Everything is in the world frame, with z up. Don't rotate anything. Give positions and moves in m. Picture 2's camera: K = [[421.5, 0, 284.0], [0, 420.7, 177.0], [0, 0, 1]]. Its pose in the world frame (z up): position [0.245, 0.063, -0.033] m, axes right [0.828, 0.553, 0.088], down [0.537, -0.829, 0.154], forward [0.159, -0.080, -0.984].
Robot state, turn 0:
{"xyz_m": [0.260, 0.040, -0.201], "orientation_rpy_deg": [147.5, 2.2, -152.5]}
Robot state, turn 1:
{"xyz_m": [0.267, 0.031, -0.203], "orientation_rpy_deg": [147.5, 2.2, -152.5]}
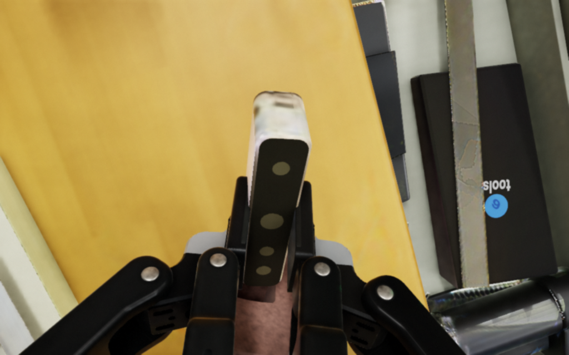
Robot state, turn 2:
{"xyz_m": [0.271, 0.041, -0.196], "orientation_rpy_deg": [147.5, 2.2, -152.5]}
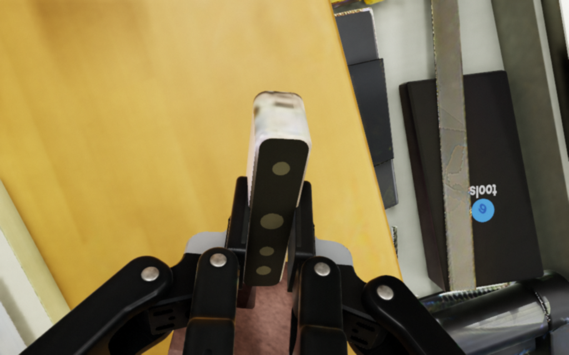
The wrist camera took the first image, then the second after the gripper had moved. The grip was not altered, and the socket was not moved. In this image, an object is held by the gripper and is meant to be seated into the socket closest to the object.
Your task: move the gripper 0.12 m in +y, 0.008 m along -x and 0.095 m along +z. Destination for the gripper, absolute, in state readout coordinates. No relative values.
[0.263, 0.161, -0.101]
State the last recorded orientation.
[147.5, 2.2, -152.5]
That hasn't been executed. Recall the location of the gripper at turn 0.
[0.260, 0.040, -0.201]
